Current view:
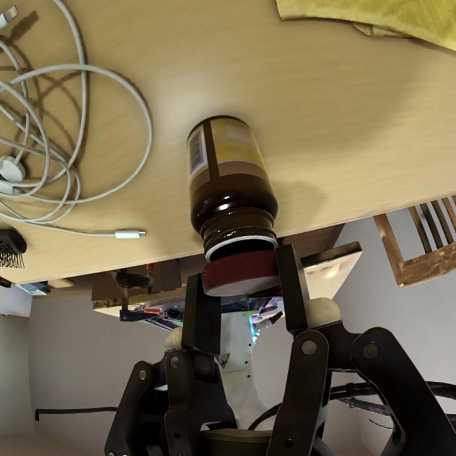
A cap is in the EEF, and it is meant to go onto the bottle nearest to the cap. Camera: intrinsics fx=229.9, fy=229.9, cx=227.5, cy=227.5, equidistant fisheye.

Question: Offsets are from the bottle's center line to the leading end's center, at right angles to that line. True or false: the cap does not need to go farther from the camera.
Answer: True
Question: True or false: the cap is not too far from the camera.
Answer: False
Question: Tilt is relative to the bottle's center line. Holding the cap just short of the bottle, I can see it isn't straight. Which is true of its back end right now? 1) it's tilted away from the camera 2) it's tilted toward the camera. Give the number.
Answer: 1
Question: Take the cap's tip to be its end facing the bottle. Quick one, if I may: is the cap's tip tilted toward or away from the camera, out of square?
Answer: Toward
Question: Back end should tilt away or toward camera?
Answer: toward
